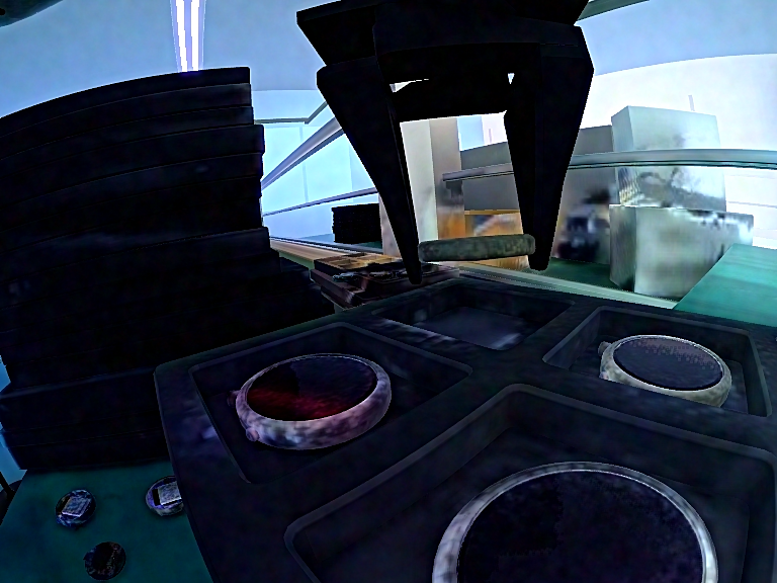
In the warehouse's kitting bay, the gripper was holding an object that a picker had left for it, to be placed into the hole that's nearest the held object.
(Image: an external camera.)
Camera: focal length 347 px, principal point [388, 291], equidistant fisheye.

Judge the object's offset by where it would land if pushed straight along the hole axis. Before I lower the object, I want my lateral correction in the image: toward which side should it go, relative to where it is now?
The left.
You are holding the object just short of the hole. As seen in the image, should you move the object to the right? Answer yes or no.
No
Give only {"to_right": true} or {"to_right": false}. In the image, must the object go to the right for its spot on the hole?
{"to_right": false}
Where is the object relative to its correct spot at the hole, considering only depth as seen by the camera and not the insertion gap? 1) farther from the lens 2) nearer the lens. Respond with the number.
2
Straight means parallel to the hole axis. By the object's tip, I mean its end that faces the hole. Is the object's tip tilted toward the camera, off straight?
Yes.
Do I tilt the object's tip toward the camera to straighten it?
No.
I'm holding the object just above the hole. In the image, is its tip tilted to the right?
Yes
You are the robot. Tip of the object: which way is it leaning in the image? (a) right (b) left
a
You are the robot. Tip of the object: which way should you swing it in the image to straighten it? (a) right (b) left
b
